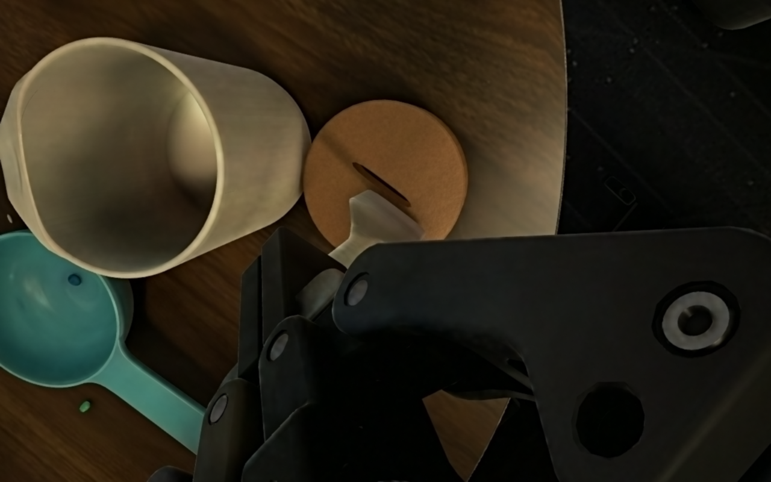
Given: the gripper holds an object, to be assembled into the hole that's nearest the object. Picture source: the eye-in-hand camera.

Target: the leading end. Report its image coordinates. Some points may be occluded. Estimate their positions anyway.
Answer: [396, 211]

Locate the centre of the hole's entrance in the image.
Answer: [381, 184]

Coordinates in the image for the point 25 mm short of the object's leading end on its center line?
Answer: [385, 221]

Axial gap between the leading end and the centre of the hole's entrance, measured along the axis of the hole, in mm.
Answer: Unclear when looking along the axis: about 0 to 20 mm. A look from the side would help.

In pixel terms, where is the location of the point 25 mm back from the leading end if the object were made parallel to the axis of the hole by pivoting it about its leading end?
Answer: [386, 220]

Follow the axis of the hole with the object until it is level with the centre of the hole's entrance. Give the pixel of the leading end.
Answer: [398, 210]

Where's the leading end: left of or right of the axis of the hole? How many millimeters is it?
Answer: 7.5 mm right

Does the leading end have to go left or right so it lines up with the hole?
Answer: Left

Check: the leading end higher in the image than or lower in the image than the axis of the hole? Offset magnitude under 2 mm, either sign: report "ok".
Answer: Lower

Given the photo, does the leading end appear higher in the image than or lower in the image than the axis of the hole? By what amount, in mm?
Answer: 10.9 mm lower

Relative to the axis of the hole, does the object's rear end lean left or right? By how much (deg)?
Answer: 1° left
